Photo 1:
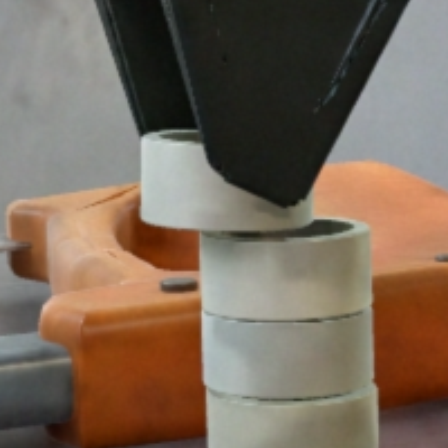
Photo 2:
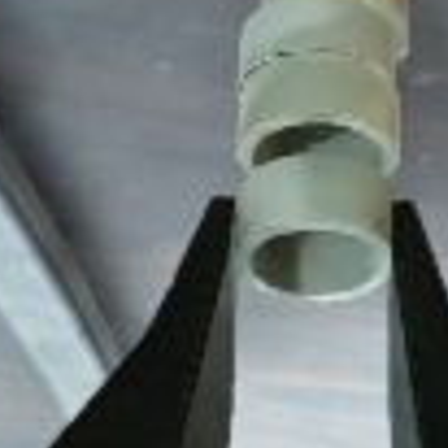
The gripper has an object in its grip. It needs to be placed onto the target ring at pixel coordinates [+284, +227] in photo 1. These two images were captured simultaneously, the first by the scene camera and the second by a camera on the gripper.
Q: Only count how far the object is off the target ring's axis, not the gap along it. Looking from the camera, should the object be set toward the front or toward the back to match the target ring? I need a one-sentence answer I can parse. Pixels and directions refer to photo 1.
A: It should be set toward the back.

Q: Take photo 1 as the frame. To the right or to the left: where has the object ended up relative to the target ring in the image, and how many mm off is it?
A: To the left, 7.2 mm

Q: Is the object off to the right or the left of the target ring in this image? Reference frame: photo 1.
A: The left

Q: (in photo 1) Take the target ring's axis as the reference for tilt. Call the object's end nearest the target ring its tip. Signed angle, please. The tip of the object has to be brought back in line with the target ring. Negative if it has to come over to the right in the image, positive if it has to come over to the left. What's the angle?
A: -3°
